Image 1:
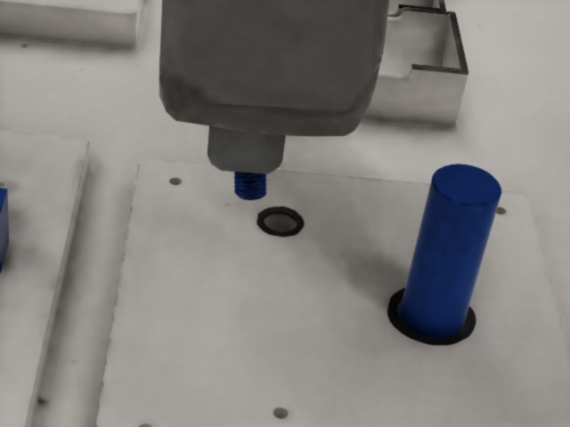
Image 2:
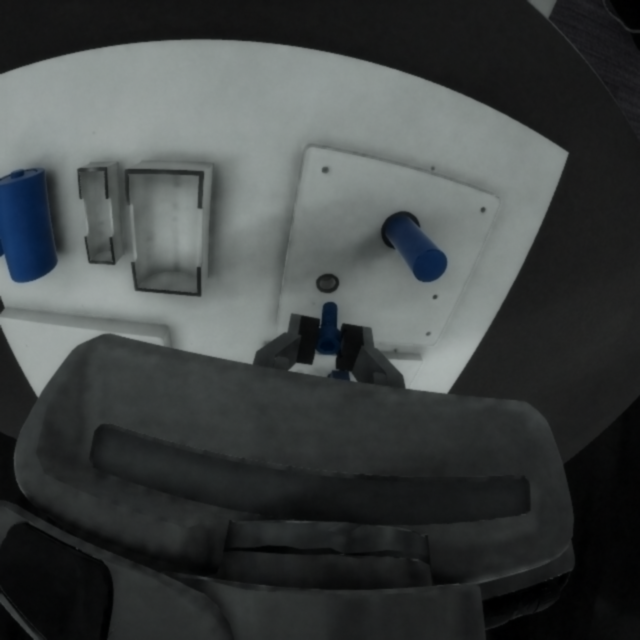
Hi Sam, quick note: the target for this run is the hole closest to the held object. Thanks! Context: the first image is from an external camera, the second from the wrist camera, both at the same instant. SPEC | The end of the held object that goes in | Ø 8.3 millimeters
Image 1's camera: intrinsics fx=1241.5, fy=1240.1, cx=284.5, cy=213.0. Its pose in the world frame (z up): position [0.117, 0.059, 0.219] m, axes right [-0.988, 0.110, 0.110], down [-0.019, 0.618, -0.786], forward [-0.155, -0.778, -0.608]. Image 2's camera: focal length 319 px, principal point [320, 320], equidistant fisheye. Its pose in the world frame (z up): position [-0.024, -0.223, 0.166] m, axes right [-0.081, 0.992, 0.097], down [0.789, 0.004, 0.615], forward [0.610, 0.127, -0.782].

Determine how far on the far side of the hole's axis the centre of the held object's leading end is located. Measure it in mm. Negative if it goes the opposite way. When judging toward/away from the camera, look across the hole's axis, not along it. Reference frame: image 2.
9.0

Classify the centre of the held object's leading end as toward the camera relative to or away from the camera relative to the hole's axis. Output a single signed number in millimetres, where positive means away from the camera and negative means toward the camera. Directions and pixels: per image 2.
9.0

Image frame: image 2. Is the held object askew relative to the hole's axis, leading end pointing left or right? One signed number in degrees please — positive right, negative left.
10

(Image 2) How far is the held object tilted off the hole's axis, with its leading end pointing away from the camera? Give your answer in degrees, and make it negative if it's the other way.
-4
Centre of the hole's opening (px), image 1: [280, 221]
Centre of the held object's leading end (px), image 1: [250, 192]
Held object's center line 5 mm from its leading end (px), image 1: [249, 175]
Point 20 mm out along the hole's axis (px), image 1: [288, 160]
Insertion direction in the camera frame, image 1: [-0.11, 0.79, 0.61]
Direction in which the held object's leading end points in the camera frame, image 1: [0.01, 0.87, 0.50]
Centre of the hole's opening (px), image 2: [327, 283]
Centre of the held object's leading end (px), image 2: [330, 307]
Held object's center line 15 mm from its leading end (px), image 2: [329, 326]
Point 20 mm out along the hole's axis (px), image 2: [332, 304]
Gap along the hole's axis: 10.1 mm
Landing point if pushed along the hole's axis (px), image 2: [327, 297]
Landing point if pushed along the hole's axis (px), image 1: [246, 223]
